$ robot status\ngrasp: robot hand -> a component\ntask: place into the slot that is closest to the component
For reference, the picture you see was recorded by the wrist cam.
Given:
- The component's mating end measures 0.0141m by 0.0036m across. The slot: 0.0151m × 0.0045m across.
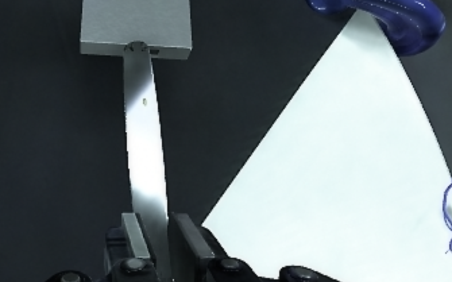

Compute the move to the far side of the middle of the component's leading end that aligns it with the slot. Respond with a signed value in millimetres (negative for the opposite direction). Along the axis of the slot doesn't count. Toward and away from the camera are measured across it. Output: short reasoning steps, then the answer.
Leading end at (135, 43), slot at (143, 51)
Gap along the axis ≈ 2.1 mm
Pushed straight in, it lands at (135, 39)
Its miss has a component of 11.9 px to the near side
Scale that way ≈ 1.19 px/mm
Offset = 11.9 / 1.19 = 10.0 mm
Answer: 10.0

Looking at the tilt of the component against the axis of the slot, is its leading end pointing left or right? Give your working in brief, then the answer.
Leading end at (135, 43)
50 mm back along its center line: (144, 136)
If it were straight, that would be at (135, 137)
The difference has a component of 9.2 px right
At about 2.3 px/mm, that's 9.2 / 2.3 = 4.0 mm
Its back end leans asin(4.0 / 50) = 5° that way, so its leading end points left
Answer: Left

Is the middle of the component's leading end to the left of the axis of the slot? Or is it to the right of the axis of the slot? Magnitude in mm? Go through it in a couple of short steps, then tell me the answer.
Leading end at (135, 43), slot at (143, 51)
Gap along the axis ≈ 2.1 mm
Pushed straight in, it lands at (135, 39)
Its miss has a component of 8.3 px left
Scale that way ≈ 2.01 px/mm
Offset = 8.3 / 2.01 = 4.1 mm
Answer: Left, 4.1 mm

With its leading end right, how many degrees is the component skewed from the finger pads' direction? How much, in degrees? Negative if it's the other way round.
0

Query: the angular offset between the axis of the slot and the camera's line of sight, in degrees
55°

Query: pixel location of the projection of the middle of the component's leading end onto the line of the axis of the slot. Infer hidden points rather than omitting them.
(143, 55)
